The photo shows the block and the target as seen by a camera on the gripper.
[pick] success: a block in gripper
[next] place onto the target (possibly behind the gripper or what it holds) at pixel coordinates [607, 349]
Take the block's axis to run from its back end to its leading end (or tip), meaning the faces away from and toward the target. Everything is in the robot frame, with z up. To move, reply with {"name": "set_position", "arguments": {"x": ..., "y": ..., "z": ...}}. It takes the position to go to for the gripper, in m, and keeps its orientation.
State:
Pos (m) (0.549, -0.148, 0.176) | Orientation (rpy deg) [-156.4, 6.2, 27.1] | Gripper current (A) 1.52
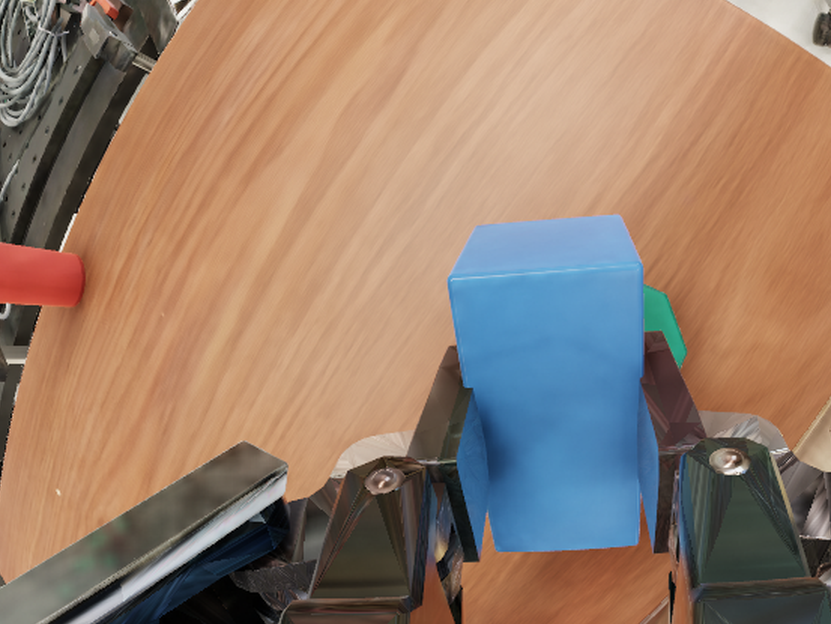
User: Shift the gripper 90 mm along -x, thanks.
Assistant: {"name": "set_position", "arguments": {"x": 0.459, "y": -0.148, "z": 0.176}}

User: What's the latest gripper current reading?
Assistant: 1.52 A
